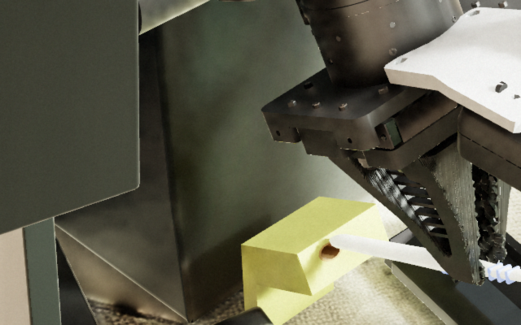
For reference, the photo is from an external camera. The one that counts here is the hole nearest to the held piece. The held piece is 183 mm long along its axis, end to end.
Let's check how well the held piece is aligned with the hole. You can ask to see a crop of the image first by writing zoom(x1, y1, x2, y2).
zoom(280, 170, 380, 270)
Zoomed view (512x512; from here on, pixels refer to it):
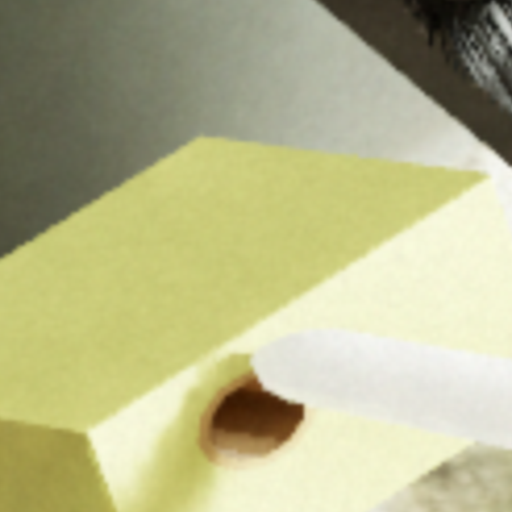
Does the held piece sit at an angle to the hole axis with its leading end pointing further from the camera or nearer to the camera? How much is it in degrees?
nearer, 1 deg
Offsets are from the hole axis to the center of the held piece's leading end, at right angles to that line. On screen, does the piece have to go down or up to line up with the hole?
Down
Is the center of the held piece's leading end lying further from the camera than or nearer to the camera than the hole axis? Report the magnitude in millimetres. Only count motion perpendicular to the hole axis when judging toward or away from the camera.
nearer, 1.9 mm
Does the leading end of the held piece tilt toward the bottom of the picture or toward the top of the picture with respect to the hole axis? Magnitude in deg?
up, 1 deg
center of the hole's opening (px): [257, 418]
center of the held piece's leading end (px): [268, 356]
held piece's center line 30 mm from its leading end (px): [482, 397]
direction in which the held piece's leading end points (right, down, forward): [-0.58, -0.08, 0.81]
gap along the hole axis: 2.6 mm
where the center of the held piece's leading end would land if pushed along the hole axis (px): [250, 354]
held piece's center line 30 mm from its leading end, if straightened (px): [480, 390]
